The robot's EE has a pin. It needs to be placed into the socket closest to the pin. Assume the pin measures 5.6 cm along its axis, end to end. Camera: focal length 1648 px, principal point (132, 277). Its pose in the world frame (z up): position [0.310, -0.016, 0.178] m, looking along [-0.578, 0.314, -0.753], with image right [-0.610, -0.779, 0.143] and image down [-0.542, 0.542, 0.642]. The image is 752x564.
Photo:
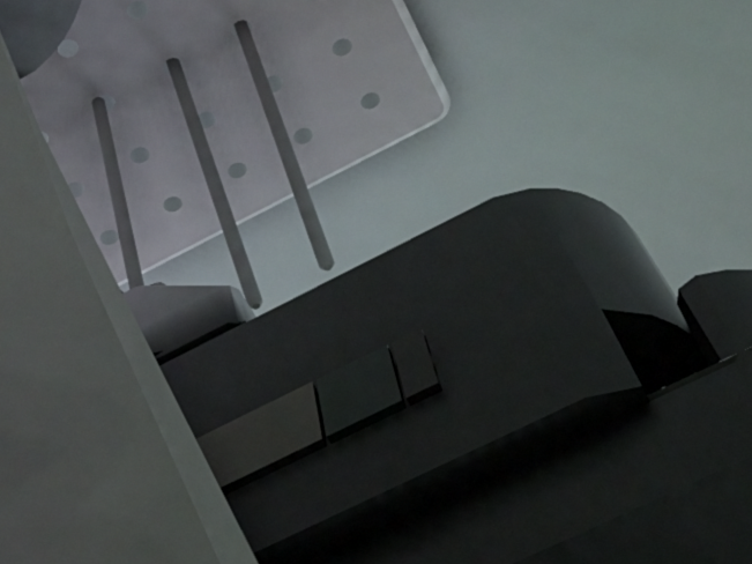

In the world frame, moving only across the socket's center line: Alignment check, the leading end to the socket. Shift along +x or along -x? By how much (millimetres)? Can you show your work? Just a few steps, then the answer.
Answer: Move right ≈ 0.8 mm, along [-0.47, -0.88, 0.00]
Move to the far side ≈ 1.2 mm, along [-0.88, 0.47, 0.00]
x: 0.8 × -0.47 + 1.2 × -0.88 = -1.4 mm
=> 1.4 mm -x
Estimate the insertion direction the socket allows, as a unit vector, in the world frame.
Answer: [0.00, 0.00, -1.00]
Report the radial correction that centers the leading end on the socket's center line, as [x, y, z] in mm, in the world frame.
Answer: [-1.4, -0.1, 0.0]
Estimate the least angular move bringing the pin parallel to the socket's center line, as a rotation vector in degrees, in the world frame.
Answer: [0, 0, 0]
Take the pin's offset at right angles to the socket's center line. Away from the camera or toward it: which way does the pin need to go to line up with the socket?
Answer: away
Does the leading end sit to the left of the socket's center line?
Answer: yes
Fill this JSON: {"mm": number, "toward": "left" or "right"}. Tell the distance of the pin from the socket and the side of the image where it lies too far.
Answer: {"mm": 0.8, "toward": "left"}
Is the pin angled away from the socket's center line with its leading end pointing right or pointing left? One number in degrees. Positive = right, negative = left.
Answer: +1
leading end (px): (97, 99)
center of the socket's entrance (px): (104, 103)
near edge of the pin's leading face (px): (96, 94)
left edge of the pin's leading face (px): (91, 101)
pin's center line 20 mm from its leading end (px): (117, 194)
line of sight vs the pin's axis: 35°
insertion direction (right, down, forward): [-0.14, -0.64, 0.75]
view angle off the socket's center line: 35°
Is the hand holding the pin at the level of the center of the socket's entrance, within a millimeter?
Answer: yes
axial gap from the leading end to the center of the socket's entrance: 0.6 mm
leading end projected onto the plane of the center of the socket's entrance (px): (97, 97)
